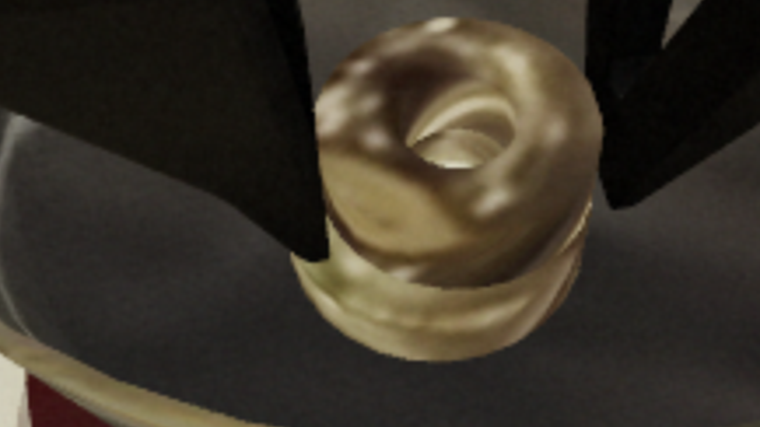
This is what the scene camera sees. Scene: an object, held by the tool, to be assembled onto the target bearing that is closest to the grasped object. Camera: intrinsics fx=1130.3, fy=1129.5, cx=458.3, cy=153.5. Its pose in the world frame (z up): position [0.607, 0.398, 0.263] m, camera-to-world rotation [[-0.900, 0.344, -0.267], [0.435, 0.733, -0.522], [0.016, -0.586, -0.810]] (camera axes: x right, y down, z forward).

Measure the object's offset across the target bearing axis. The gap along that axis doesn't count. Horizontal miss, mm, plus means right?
2 mm

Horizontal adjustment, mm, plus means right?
-2 mm

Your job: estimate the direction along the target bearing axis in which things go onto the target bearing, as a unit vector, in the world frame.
[0.00, 0.00, -1.00]

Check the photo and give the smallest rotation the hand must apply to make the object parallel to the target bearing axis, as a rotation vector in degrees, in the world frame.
[-2, 1, 0]

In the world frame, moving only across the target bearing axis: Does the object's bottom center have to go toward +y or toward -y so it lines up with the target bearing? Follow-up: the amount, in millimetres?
-y, 3 mm
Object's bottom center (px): (456, 172)
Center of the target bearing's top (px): (437, 185)
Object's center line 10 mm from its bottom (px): (458, 120)
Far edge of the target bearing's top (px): (439, 66)
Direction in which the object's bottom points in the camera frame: [-0.02, 0.62, 0.78]
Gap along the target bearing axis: 6 mm
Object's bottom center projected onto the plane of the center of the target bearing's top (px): (456, 197)
